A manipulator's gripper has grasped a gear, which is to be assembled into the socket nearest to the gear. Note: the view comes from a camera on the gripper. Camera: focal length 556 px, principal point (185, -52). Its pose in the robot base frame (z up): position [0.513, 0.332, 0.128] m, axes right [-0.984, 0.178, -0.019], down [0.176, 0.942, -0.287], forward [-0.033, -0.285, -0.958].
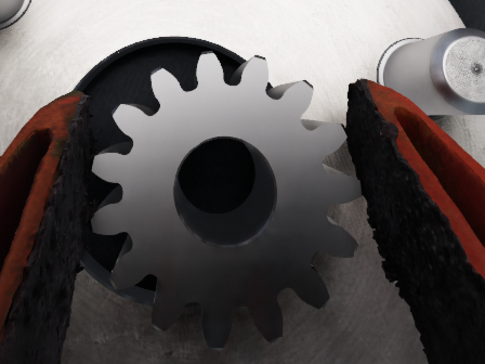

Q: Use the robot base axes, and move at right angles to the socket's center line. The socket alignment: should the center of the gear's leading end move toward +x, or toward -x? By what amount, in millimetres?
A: 8.2 mm +x

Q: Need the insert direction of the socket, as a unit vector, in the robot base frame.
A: [0.00, 0.00, -1.00]

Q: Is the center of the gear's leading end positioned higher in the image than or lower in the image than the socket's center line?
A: Lower

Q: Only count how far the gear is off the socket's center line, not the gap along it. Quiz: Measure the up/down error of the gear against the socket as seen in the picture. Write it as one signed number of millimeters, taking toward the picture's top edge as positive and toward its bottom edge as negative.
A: -1.3 mm

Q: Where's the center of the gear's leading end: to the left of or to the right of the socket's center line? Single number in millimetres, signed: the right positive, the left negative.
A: 8.6

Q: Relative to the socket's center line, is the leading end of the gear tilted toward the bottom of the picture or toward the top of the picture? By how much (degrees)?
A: 1 degree up

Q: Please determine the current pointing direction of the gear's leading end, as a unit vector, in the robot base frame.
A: [0.02, -0.02, -1.00]

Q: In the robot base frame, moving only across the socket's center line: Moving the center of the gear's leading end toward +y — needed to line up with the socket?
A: No

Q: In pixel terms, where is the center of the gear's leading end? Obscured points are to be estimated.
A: (216, 171)

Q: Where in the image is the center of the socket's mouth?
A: (173, 163)

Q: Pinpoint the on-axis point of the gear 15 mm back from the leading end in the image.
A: (221, 181)

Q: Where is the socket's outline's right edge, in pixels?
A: (298, 163)

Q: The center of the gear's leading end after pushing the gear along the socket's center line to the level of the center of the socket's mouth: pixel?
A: (215, 170)

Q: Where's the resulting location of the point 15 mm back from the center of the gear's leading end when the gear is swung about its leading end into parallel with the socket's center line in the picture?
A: (219, 180)

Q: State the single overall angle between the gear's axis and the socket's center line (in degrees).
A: 1
